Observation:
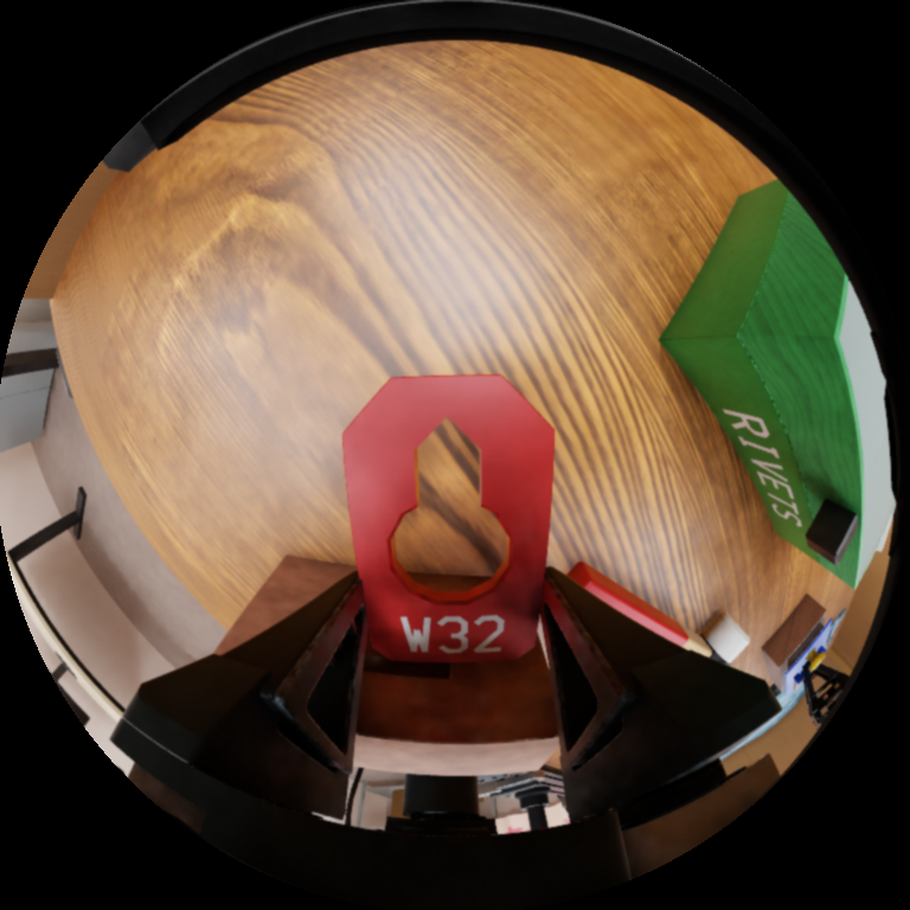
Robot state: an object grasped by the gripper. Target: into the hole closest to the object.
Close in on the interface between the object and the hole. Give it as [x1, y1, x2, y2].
[150, 380, 620, 850]
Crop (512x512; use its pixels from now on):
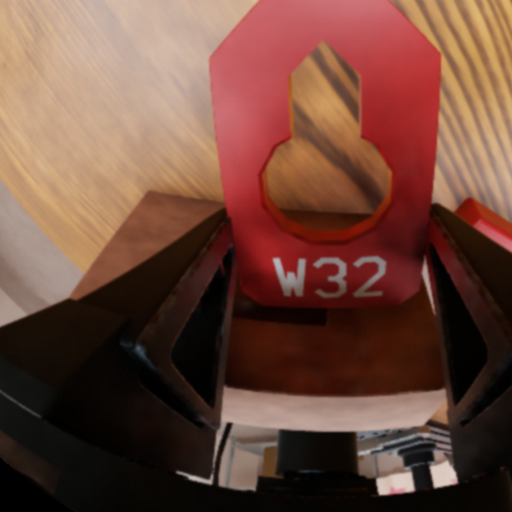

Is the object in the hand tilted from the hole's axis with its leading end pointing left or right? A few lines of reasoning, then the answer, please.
Leading end at [331, 301]
50 mm back along its center line: [327, 168]
If it were straight, that would be at [346, 176]
The difference has a component of 17.6 px left
At about 3.87 px/mm, that's 17.6 / 3.87 = 4.5 mm
Its back end leans asin(4.5 / 50) = 5° that way, so its leading end points right
Final answer: Right

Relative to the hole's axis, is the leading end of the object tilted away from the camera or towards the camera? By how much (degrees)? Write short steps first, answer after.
Leading end at [331, 301]
50 mm back along its center line: [327, 168]
If it were straight, that would be at [346, 176]
The difference has a component of 9.1 px away from the camera
At about 2.0 px/mm, that's 9.1 / 2.0 = 4.6 mm
Its back end leans asin(4.6 / 50) = 5° that way, so its leading end points towards the camera
Final answer: Towards, 5°
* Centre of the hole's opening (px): [245, 309]
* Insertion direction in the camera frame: [-0.08, 0.96, 0.26]
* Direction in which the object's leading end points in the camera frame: [0.02, 0.98, 0.18]
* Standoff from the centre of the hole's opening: 7.7 mm
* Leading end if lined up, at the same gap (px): [243, 296]
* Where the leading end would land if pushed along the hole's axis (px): [329, 313]
